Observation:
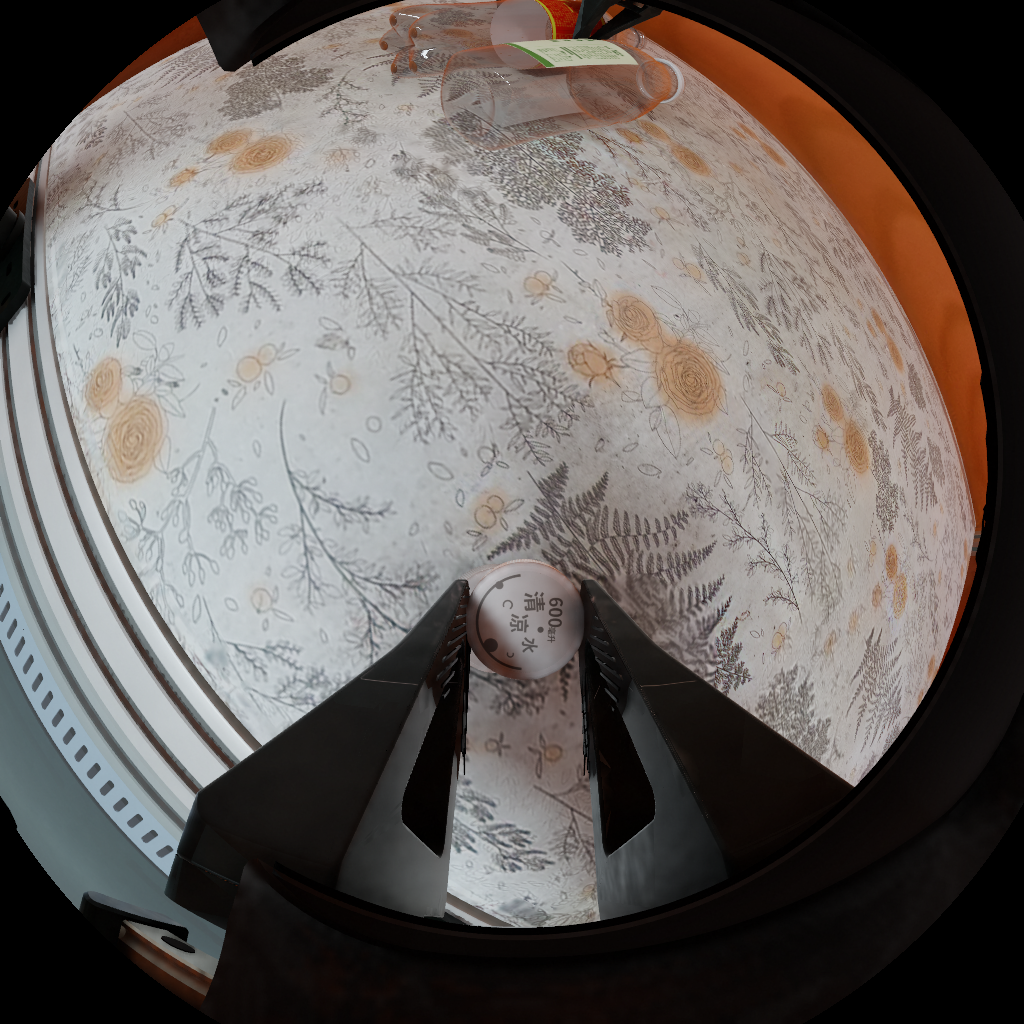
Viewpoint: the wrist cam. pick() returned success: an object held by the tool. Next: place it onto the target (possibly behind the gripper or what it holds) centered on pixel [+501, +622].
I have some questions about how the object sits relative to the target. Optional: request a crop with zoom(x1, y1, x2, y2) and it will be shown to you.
zoom(350, 410, 660, 720)
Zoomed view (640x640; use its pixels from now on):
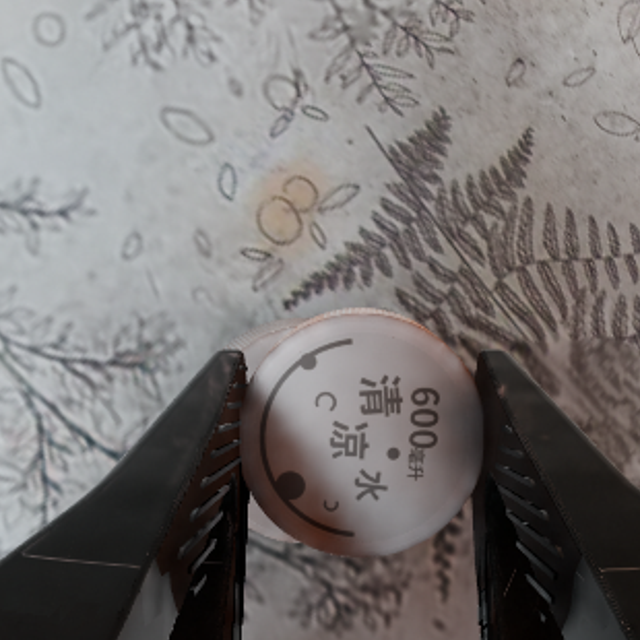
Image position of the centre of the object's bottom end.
x=359, y=420
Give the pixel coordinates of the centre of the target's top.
x=312, y=438
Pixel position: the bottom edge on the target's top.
x=313, y=545
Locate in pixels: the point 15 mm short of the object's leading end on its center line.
x=361, y=439
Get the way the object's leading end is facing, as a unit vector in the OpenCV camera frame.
[0.01, 0.11, 0.99]
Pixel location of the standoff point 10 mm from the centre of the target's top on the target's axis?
x=325, y=449
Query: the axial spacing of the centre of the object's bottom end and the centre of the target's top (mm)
33.9 mm
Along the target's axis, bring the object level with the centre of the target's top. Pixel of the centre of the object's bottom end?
x=306, y=387
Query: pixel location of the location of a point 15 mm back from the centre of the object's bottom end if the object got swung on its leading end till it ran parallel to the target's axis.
x=395, y=442
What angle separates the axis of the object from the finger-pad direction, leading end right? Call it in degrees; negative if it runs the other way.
0
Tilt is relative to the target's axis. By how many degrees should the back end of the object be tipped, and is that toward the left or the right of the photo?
14°, toward the right.
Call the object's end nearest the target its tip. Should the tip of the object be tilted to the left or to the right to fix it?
The tip should be tilted to the left.
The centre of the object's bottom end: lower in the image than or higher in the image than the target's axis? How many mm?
Higher, 8.8 mm
